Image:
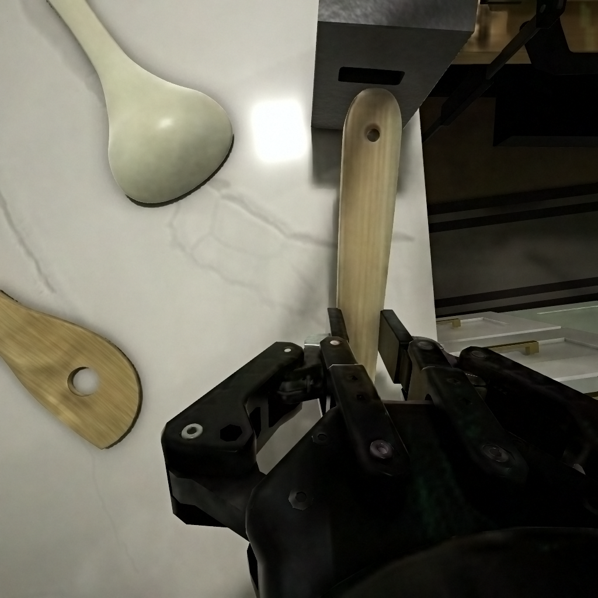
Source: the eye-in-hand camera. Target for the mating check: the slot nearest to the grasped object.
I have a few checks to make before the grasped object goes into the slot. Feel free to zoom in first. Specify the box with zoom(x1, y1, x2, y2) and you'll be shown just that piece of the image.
zoom(280, 30, 550, 300)
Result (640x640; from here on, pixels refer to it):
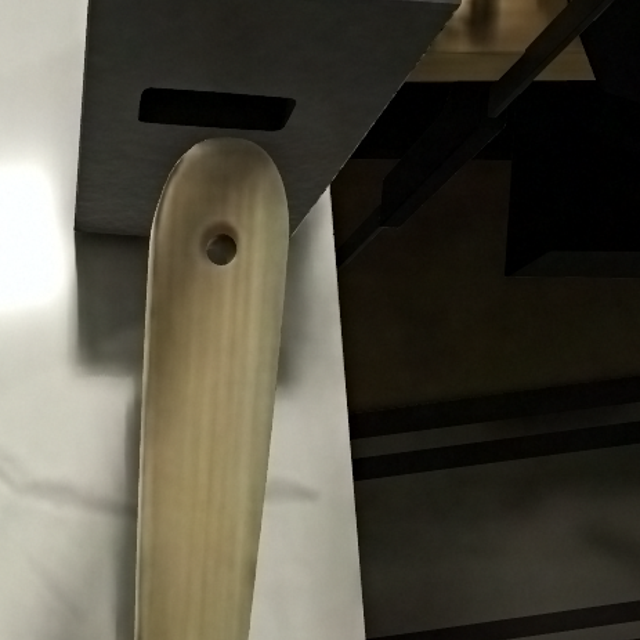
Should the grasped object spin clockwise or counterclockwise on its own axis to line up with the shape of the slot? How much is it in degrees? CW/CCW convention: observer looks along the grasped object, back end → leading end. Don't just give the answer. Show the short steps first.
Across its leading end, its midline runs from (194, 142) to (257, 146)
Matched to the slot, that would run from (194, 142) to (257, 145)
So it's rolled about 1° clockwise
Final answer: 1° counterclockwise
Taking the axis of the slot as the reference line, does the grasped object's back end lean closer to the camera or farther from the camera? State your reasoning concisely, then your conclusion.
Leading end at (226, 144)
50 mm back along its center line: (203, 402)
If it were straight, that would be at (203, 399)
The difference has a component of 3.8 px farther from the camera
At about 1.1 px/mm, that's 3.8 / 1.1 = 3.5 mm
Its back end leans asin(3.5 / 50) = 4° that way, so its leading end points closer to the camera
Final answer: farther
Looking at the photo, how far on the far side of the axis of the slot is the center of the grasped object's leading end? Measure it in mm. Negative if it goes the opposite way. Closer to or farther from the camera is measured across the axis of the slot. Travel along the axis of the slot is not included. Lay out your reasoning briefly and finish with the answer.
Leading end at (226, 144), slot at (214, 110)
Gap along the axis ≈ 7.7 mm
Pushed straight in, it lands at (229, 103)
Its miss has a component of 6.5 px closer to the camera
Scale that way ≈ 3.09 px/mm
Offset = 6.5 / 3.09 = 2.1 mm
Final answer: -2.1
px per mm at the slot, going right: 5.0
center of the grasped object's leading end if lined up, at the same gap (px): (211, 150)
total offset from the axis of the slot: 3.5 mm
